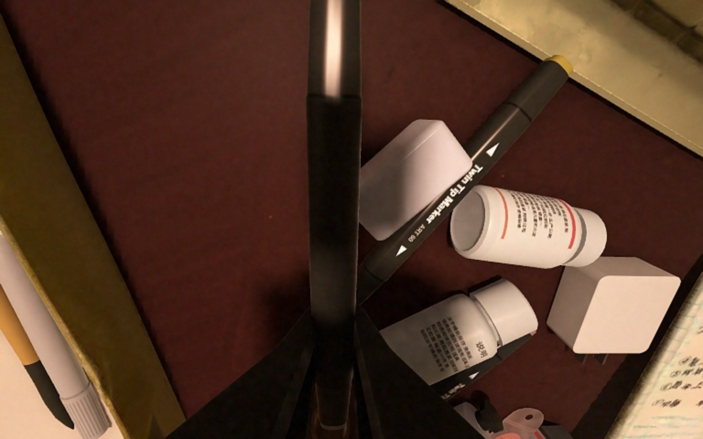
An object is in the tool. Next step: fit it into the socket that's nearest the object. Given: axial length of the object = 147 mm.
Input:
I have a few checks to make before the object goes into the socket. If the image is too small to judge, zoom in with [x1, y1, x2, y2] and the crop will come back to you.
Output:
[270, 289, 420, 439]
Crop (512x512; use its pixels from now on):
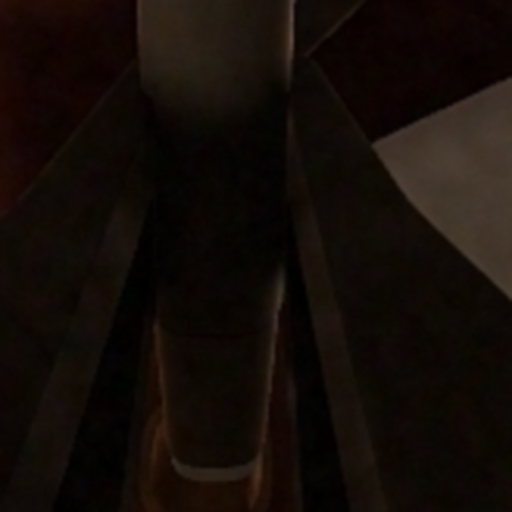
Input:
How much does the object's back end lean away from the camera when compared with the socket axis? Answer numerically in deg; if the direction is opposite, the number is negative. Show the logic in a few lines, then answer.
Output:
If it were straight, the object would be seen about 37° from end-on
It's seen about 35° from end-on
Its back end leans 37 - 35 = 2° nearer to the camera, so its leading end points further from the camera
Answer: -2
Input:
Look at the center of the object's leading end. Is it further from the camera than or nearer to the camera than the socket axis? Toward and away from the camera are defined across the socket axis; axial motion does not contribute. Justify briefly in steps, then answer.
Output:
Leading end at [216, 438], socket at [206, 461]
Gap along the axis ≈ 10.4 mm
Pushed straight in, it lands at [207, 498]
Its miss has a component of 36.4 px nearer to the camera
Scale that way ≈ 8.02 px/mm
Offset = 36.4 / 8.02 = 4.5 mm
Answer: Nearer
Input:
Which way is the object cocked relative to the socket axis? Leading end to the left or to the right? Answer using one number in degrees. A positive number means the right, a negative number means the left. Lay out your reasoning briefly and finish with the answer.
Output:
Leading end at [216, 438]
50 mm back along its center line: [218, 100]
If it were straight, that would be at [265, 95]
The difference has a component of 45.7 px to the left
At about 9.69 px/mm, that's 45.7 / 9.69 = 4.7 mm
Its back end leans asin(4.7 / 50) = 5° that way, so its leading end points to the right
Answer: 5
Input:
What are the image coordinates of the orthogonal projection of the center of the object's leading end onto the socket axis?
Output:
[215, 402]
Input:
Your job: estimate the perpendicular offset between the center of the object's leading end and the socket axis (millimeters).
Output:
4.6 mm
